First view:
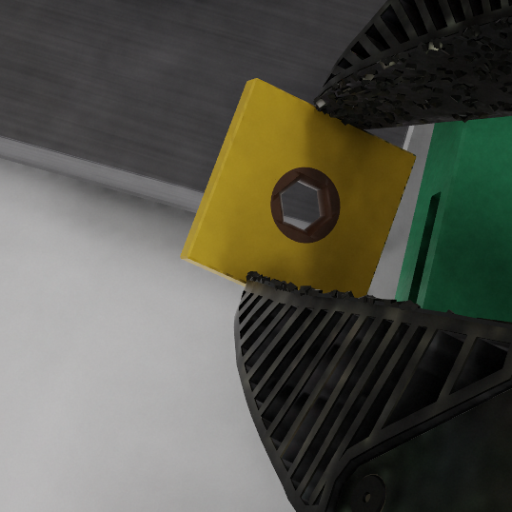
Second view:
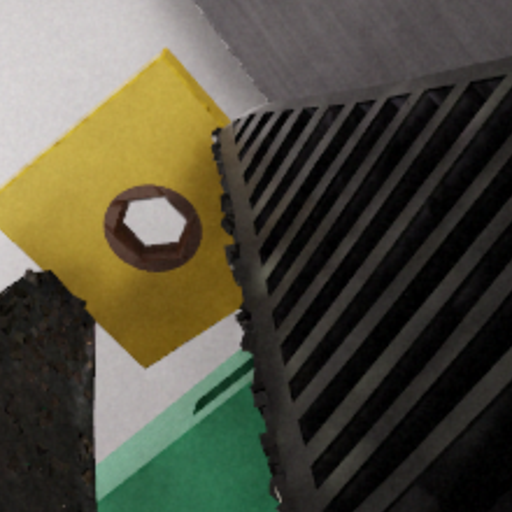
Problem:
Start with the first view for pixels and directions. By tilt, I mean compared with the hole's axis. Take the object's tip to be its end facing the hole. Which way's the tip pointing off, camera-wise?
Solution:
Away from the camera.

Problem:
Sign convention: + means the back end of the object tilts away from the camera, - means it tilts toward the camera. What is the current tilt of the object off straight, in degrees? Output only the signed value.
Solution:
-8

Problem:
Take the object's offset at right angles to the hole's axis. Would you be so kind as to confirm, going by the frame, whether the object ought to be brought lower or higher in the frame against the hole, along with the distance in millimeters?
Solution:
Lower, 3.8 mm

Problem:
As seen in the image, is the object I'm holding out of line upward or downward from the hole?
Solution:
upward

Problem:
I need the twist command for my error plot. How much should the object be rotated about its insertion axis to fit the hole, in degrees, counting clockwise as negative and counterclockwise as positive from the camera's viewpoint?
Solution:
6°

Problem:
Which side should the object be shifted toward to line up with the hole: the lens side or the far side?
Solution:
the far side

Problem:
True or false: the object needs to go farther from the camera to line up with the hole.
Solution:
True

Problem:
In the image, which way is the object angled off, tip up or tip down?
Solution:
Tip down
